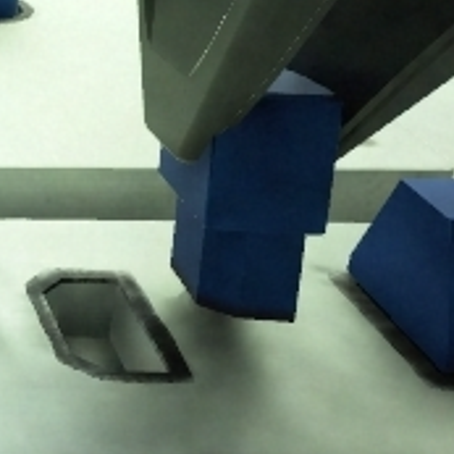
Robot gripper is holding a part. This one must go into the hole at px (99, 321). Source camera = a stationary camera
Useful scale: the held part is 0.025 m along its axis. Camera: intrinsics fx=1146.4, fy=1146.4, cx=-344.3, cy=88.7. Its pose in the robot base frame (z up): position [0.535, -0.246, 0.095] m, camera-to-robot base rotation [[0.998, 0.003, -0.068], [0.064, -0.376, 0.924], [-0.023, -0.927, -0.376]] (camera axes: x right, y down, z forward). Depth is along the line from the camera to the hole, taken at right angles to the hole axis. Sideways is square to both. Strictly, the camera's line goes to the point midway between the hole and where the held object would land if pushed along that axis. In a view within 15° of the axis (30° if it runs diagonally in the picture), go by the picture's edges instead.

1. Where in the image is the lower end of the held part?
[224, 287]
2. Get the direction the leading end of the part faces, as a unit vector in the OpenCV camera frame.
[0.00, 0.98, 0.22]
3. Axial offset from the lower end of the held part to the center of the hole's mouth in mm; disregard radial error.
4.8 mm
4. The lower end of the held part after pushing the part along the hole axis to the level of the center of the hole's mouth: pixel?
[217, 322]
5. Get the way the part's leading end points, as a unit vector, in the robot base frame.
[-0.02, -0.17, -0.99]
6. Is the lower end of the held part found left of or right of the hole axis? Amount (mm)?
right, 12.4 mm
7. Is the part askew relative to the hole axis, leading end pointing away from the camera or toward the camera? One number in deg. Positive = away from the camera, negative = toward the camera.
-9
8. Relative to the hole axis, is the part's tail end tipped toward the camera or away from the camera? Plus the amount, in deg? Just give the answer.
away, 9 degrees
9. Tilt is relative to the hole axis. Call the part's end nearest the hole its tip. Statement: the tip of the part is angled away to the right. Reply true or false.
true
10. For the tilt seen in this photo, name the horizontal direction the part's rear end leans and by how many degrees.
Left, 3°
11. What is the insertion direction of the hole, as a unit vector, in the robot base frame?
[0.00, 0.00, -1.00]
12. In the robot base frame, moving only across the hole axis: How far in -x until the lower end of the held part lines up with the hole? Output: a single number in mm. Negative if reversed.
13.6
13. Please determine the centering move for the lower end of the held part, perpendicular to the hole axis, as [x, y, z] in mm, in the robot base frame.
[-13.6, -0.2, 0.0]
